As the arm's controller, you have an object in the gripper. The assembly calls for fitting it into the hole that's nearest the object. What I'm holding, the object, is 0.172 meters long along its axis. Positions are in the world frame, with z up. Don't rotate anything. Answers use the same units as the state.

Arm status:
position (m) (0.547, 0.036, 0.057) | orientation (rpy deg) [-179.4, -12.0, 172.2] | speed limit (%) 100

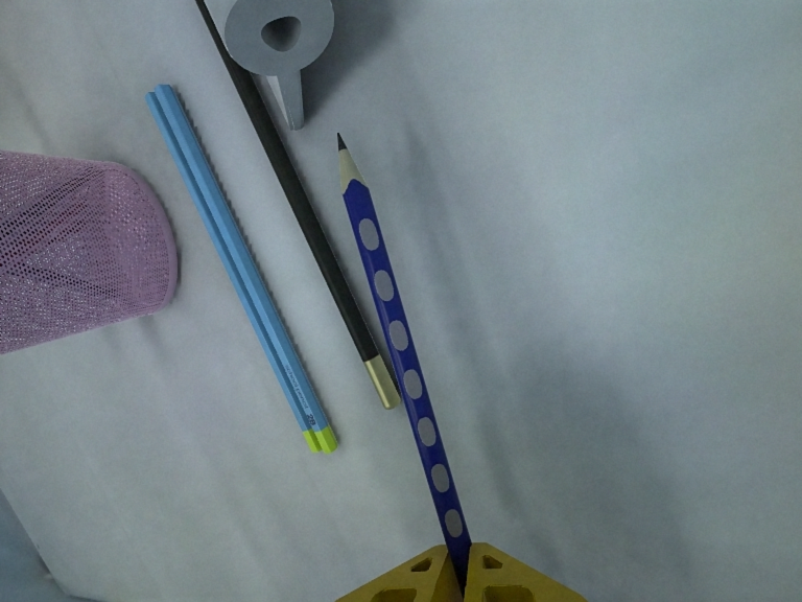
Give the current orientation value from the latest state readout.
[-179.4, -12.0, 172.2]

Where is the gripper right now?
(0.547, 0.036, 0.057)

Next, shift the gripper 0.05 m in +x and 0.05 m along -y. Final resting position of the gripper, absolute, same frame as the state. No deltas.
(0.597, -0.014, 0.057)
